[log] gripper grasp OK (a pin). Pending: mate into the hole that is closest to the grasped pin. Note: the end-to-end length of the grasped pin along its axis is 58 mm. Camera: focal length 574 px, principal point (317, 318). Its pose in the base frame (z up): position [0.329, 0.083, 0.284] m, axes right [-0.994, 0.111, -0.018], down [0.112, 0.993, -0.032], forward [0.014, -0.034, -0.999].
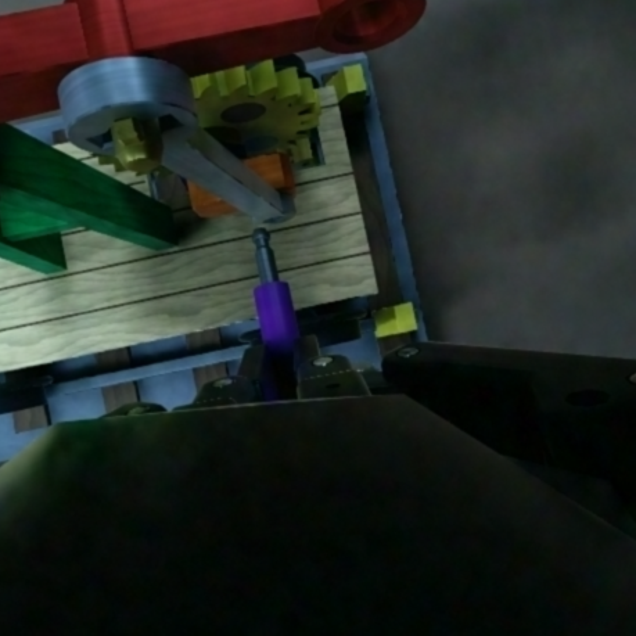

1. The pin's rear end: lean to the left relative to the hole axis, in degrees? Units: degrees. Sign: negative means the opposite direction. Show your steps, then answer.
Leading end at (259, 230)
50 mm back along its center line: (290, 382)
If it were straight, that would be at (291, 383)
The difference has a component of 0.4 px to the left
At about 3.24 px/mm, that's 0.4 / 3.24 = 0.1 mm
Its rear end leans asin(0.1 / 50) = 0° that way
Answer: 0
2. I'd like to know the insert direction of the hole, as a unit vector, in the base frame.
[0.10, -1.00, 0.02]
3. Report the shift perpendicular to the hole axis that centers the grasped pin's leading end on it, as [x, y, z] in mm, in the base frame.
[-5.2, -0.6, -5.3]
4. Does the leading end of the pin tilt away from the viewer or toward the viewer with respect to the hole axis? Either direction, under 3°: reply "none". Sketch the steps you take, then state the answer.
If it were straight, the pin would be seen about 79° from end-on
It's seen about 67° from end-on
Its rear end leans 79 - 67 = 12° toward the viewer, so its leading end points away from the viewer
Answer: Away
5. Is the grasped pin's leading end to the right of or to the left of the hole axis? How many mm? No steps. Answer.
5.6 mm left
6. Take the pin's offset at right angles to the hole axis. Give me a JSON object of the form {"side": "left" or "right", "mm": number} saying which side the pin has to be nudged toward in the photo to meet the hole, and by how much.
{"side": "right", "mm": 5.6}
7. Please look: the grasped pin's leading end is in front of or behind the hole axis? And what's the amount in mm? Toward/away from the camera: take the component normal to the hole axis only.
Hard to tell from this view: probably between 10.0 mm in front and 0.0 mm. I'd look again from closer, or from another side.
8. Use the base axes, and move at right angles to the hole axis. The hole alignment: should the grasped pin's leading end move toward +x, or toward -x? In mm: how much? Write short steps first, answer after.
Move to the right ≈ 5.6 mm, along [-0.99, -0.10, -0.06]
Move away from the viewer ≈ 5.0 mm, along [0.06, -0.01, -1.00]
x: 5.6 × -0.99 + 5.0 × 0.06 = -5.2 mm
Answer: 5.2 mm -x
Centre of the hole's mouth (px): (274, 219)
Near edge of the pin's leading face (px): (258, 226)
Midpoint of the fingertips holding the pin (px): (288, 373)
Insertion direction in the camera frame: [-0.21, -0.98, 0.02]
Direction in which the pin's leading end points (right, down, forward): [-0.21, -0.95, 0.24]
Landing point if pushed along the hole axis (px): (257, 220)
